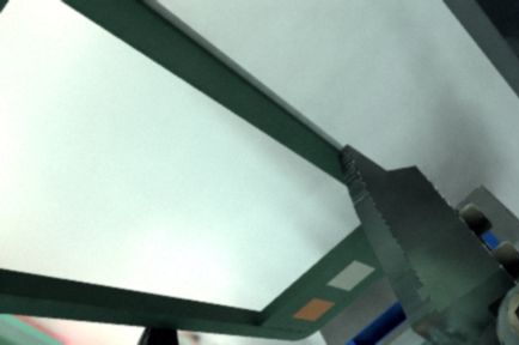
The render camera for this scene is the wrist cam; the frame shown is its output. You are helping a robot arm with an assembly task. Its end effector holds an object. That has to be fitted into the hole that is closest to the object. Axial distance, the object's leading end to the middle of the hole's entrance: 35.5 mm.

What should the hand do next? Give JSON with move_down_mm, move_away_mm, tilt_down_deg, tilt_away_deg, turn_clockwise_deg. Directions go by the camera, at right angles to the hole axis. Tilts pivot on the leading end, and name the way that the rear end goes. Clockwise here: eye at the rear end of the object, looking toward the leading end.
{"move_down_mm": 0.5, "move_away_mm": -10.9, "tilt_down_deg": 2, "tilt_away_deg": -5, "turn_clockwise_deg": -2}
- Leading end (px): [365, 282]
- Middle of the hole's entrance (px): [418, 297]
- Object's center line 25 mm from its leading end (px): [332, 271]
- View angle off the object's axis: 30°
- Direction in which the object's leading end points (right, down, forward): [0.59, 0.36, 0.73]
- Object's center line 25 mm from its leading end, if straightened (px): [337, 274]
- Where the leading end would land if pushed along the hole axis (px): [396, 290]
